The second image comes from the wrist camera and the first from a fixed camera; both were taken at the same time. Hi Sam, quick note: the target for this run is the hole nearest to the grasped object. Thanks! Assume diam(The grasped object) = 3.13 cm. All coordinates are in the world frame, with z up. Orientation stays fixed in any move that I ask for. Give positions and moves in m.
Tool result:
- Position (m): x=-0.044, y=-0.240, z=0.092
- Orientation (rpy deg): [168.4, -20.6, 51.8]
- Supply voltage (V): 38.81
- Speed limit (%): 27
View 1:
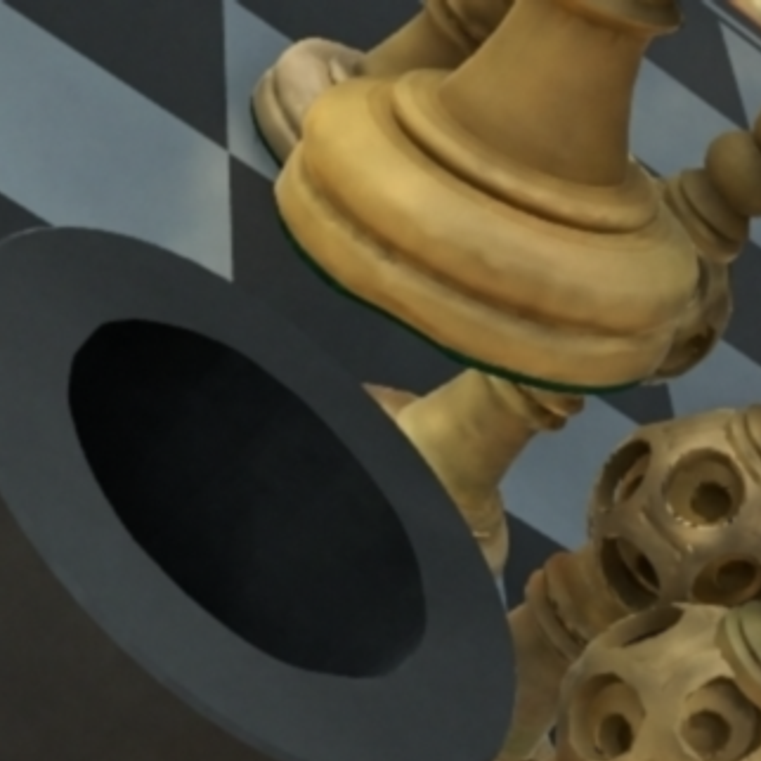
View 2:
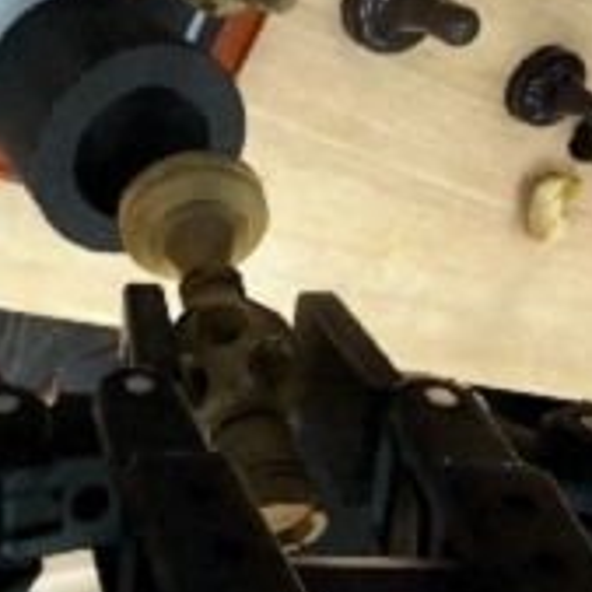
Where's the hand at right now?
x=-0.044, y=-0.240, z=0.092
